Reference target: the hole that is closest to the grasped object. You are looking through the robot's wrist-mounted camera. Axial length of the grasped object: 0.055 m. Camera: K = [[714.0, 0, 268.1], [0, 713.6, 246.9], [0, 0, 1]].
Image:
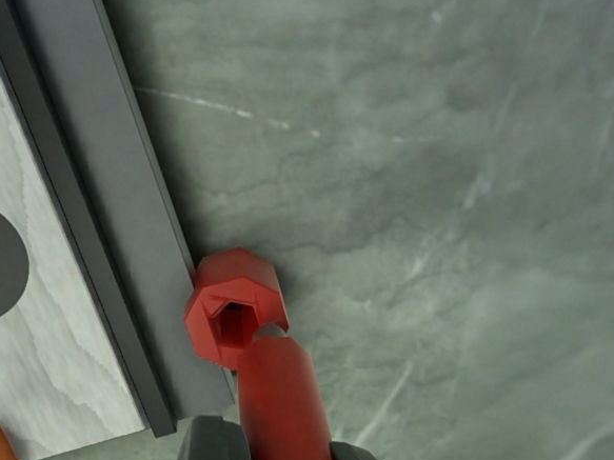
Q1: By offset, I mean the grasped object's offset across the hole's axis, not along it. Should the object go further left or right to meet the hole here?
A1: left
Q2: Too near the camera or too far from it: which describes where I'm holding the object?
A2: Too far from it.
